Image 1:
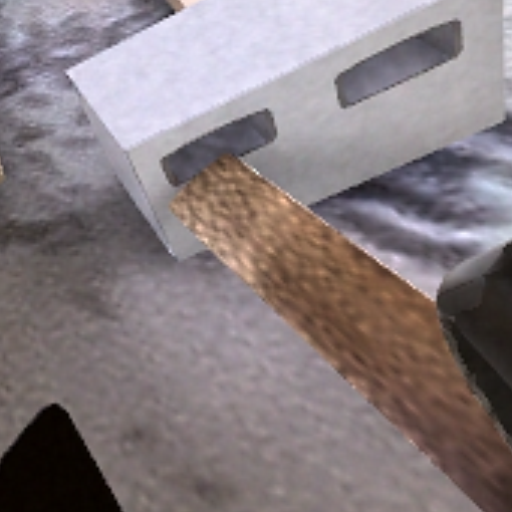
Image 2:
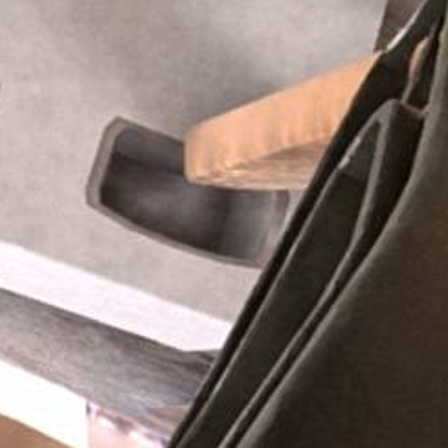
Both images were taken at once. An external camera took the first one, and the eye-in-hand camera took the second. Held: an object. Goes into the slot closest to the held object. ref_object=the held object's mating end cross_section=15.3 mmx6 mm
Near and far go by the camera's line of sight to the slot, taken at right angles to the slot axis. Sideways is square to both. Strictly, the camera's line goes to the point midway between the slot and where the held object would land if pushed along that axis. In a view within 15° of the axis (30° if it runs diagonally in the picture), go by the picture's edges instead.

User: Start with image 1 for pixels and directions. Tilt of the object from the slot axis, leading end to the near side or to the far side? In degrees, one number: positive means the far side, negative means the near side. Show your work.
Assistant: If it were straight, the object would be seen about 53° from end-on
It's seen about 52° from end-on
Its back end leans 53 - 52 = 1° to the near side, so its leading end points to the far side
Answer: 1
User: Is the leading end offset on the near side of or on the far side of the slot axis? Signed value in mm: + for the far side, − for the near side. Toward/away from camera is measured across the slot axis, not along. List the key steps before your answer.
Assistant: Image 1: leading end at (202, 184), slot at (218, 147)
Image 2: leading end at (258, 159), slot at (189, 198)
Let g be the gap along the axis, d the offset away from image 1's camera, and s the offset to the right in image 1
s ≈ -6.4 mm
In image 1 it looks 3.9 mm out along the axis: 0.79 g + 0.62 d + 0.02 s = 3.9
In image 2 it looks -2.4 mm across the axis (down is positive): -0.95 d - 0.3 s = -2.4
Solving: g = 1.5 mm, d = 4.5 mm
Answer: 4.5
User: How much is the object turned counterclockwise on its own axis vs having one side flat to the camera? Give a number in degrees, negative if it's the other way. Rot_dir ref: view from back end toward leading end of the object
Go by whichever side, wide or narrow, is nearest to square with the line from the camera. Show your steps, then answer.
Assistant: Across its leading end, its midline runs from (172, 212) to (234, 156)
Square to the camera, that would run from (172, 212) to (234, 156)
So it's rolled about 0°
Answer: 0
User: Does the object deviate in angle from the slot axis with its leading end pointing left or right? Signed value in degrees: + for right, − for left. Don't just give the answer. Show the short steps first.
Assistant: Leading end at (202, 184)
50 mm back along its center line: (474, 412)
If it were straight, that would be at (422, 446)
The difference has a component of 64.7 px right
At about 8.86 px/mm, that's 64.7 / 8.86 = 7.3 mm
Its back end leans asin(7.3 / 50) = 8° that way, so its leading end points left
Answer: -8
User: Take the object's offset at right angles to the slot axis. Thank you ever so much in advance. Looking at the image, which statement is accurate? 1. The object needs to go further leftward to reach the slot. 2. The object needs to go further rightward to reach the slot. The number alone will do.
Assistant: 2
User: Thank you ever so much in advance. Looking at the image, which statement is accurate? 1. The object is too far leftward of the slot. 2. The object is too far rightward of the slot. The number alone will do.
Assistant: 1
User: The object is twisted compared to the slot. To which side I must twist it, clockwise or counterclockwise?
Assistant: Clockwise
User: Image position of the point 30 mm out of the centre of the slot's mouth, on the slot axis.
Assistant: (336, 274)
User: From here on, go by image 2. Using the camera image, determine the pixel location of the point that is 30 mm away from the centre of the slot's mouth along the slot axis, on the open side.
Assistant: (328, 168)
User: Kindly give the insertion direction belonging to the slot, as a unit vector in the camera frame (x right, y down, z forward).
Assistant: [-0.47, 0.17, 0.86]
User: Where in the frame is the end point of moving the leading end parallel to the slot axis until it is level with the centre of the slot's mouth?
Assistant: (251, 161)
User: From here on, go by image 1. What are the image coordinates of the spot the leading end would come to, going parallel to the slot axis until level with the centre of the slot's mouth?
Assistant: (198, 179)
